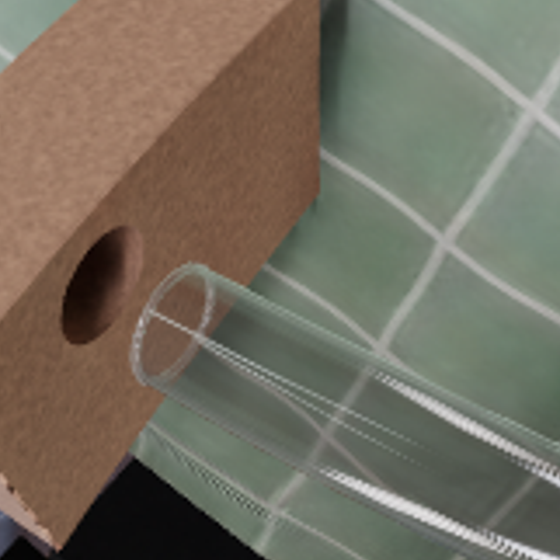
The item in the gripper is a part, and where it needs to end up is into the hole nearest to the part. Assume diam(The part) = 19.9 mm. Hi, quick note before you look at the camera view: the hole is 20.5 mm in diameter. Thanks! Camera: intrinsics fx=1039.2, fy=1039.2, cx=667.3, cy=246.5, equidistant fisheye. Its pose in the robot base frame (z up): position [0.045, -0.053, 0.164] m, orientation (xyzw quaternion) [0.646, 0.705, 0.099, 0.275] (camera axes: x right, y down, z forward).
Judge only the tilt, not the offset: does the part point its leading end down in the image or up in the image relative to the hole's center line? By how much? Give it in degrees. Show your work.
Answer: Leading end at (170, 322)
50 mm back along its center line: (466, 478)
If it were straight, that would be at (466, 485)
The difference has a component of 6.4 px up in the image
At about 7.24 px/mm, that's 6.4 / 7.24 = 0.9 mm
Its back end leans asin(0.9 / 50) = 1° that way, so its leading end points down in the image
So: 1 degree down
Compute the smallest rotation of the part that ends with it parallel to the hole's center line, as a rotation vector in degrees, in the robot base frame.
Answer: [-2, 1, -4]
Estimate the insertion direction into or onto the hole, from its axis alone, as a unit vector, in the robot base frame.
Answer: [-0.35, -0.94, 0.00]
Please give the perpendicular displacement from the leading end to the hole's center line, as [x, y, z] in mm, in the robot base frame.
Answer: [1.4, -0.5, -0.6]
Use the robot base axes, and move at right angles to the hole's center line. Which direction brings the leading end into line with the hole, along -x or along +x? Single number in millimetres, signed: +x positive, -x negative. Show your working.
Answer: Move down in the image ≈ 0.5 mm, along [0.59, -0.22, 0.78]
Move farther from the camera ≈ 1.5 mm, along [0.73, -0.27, -0.63]
x: 0.5 × 0.59 + 1.5 × 0.73 = 1.4 mm
So: +1.4
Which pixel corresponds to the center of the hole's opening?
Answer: (103, 285)
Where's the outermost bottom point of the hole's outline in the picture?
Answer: (71, 344)
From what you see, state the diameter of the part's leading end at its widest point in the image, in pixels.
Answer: 134
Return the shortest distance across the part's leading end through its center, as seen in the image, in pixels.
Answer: 61
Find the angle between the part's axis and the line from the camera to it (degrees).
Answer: 63
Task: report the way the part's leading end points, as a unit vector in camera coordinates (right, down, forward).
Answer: [-0.91, -0.40, 0.08]
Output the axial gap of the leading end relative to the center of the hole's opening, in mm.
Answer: 13.8
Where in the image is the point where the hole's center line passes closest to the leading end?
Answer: (172, 327)
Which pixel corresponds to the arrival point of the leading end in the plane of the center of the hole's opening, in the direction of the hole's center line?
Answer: (101, 280)
